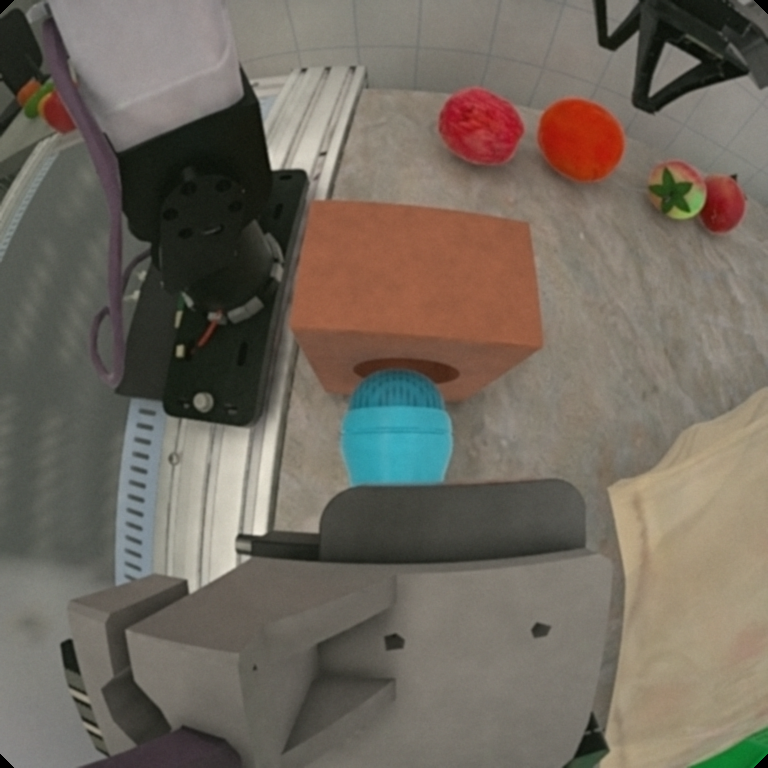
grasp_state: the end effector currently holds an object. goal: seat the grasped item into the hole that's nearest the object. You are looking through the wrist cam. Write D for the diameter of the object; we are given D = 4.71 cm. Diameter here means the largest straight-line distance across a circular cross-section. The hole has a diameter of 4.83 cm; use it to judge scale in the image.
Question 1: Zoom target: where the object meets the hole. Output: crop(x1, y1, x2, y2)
crop(310, 250, 560, 500)
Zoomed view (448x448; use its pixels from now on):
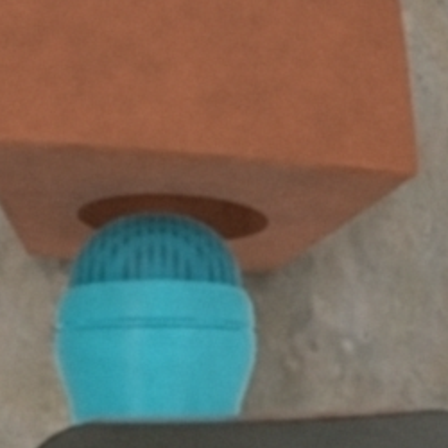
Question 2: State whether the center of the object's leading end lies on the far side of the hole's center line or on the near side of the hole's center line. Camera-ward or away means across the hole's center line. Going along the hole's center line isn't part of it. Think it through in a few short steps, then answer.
Leading end at (154, 217), hole at (172, 221)
Gap along the axis ≈ 0.3 mm
Pushed straight in, it lands at (155, 216)
Its miss has a component of 4.2 px to the near side
Scale that way ≈ 1.01 px/mm
Offset = 4.2 / 1.01 = 4.2 mm
Final answer: Near side
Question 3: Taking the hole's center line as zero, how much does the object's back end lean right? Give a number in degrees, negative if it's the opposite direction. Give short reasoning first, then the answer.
Leading end at (154, 217)
30 mm back along its center line: (155, 340)
If it were straight, that would be at (148, 340)
The difference has a component of 6.9 px right
At about 4.22 px/mm, that's 6.9 / 4.22 = 1.6 mm
Its back end leans asin(1.6 / 30) = 3° that way, so its leading end points left
Final answer: +3
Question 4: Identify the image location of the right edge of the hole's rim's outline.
(267, 226)
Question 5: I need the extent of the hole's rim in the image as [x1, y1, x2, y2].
[76, 193, 268, 242]
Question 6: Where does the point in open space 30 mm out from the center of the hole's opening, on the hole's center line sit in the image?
(166, 341)
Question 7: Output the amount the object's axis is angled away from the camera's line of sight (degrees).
75°
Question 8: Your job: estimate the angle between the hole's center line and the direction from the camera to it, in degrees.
76°
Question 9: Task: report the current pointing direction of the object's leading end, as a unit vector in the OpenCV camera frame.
[0.00, -0.98, 0.22]
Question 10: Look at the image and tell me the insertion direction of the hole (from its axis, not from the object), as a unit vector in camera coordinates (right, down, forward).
[0.06, -0.97, 0.22]
